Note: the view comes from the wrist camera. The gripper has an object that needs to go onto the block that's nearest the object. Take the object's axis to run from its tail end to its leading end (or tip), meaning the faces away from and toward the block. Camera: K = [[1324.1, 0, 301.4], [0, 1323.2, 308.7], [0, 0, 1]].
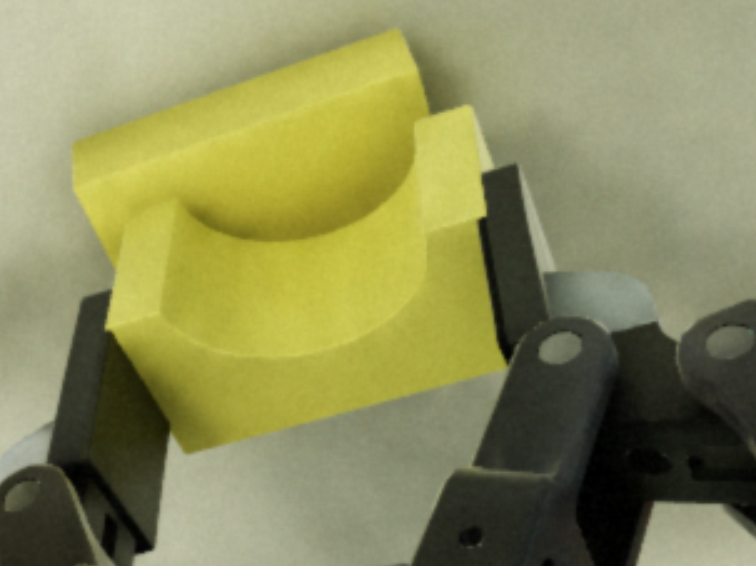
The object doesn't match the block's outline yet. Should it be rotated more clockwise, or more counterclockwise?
It should be rotated more clockwise.
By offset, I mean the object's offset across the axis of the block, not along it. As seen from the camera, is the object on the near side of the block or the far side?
far
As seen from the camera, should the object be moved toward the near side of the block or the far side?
near
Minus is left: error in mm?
7.5 mm
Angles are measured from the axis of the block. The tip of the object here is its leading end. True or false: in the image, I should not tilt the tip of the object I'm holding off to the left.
False
